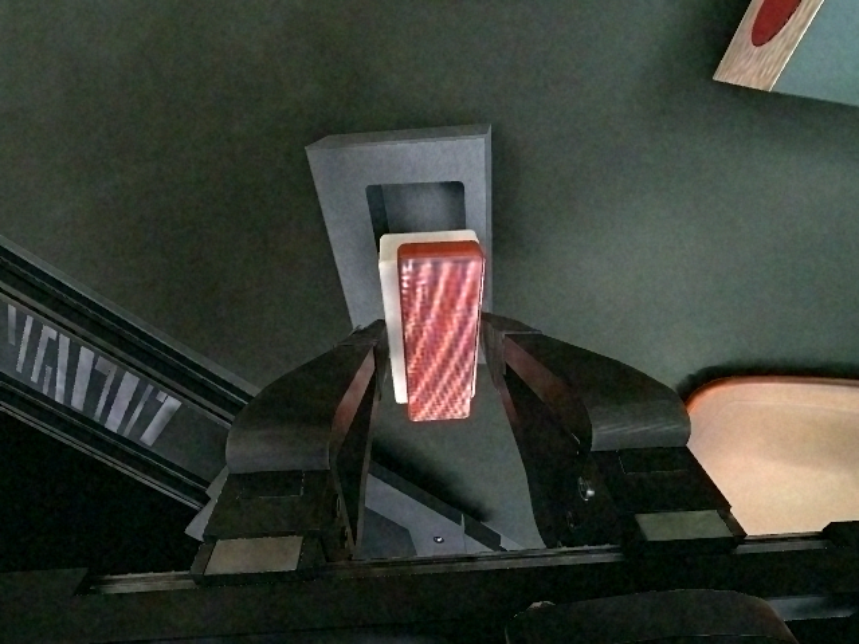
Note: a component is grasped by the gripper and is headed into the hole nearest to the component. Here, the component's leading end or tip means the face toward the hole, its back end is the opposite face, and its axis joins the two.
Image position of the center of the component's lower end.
[430, 308]

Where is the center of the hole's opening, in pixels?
[423, 272]

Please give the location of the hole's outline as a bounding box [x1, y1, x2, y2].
[364, 180, 471, 342]

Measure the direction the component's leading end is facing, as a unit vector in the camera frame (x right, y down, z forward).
[-0.07, -0.63, 0.77]

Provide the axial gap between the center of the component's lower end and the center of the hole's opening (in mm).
8.4

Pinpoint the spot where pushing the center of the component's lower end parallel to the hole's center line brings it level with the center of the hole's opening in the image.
[433, 297]

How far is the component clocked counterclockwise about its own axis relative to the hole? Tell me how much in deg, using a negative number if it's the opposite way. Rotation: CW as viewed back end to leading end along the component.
-4.5

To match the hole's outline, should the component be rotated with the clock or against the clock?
against

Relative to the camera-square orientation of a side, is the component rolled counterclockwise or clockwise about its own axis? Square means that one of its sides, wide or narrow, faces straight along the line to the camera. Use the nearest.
Clockwise

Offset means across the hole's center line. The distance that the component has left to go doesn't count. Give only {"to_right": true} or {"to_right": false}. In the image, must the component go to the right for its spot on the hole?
{"to_right": false}

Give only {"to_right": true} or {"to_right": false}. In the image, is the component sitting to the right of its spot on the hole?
{"to_right": true}

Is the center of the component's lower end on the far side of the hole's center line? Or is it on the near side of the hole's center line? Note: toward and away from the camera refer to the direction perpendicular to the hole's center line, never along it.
Far side

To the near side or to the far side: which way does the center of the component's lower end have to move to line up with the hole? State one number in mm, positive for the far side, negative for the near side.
-9.7

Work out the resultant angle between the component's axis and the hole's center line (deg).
16.1
